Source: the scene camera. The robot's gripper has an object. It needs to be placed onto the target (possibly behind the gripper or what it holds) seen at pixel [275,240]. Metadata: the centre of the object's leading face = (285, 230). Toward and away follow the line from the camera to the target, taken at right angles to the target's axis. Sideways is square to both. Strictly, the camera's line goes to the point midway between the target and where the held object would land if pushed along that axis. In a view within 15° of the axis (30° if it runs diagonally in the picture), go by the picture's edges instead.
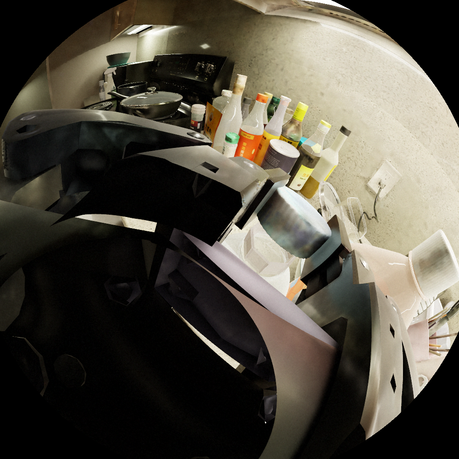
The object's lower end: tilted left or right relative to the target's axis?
left
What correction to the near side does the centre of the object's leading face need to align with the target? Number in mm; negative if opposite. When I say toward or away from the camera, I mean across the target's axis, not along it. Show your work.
Lower end at (285, 230), target at (275, 240)
Gap along the axis ≈ 6.8 mm
Pushed straight on, it lands at (278, 238)
Its miss has a component of 3.5 px to the far side
Scale that way ≈ 1.56 px/mm
Offset = 3.5 / 1.56 = 2.2 mm
=> 2.2
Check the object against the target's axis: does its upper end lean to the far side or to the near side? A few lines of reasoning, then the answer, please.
Lower end at (285, 230)
10 mm back along its center line: (299, 214)
If it were straight, that would be at (295, 217)
The difference has a component of 5.7 px to the far side
At about 1.44 px/mm, that's 5.7 / 1.44 = 4.0 mm
Its upper end leans asin(4.0 / 10) = 24° that way, so its lower end points to the near side
=> far side
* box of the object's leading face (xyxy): [255, 206, 310, 259]
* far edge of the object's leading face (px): (291, 221)
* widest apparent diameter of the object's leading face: 71 px
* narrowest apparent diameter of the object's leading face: 26 px
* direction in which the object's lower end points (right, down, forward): [-0.49, 0.69, 0.53]
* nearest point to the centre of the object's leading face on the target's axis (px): (282, 233)
